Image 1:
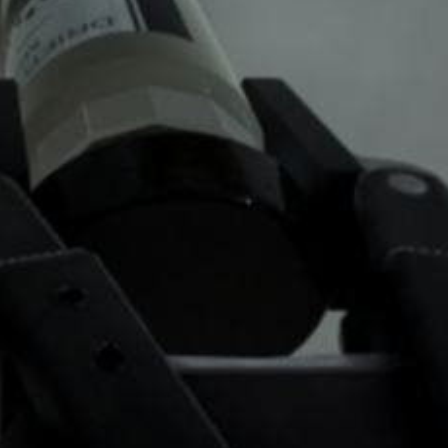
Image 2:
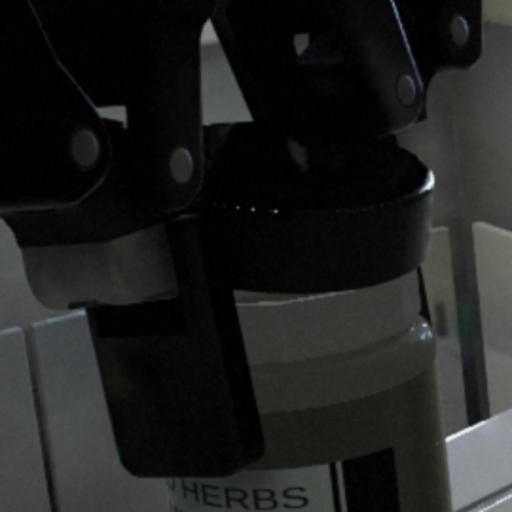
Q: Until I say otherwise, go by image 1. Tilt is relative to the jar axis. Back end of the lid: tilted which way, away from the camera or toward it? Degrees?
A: Away from the camera, 10°

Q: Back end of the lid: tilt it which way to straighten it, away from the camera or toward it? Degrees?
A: Toward the camera, 10°
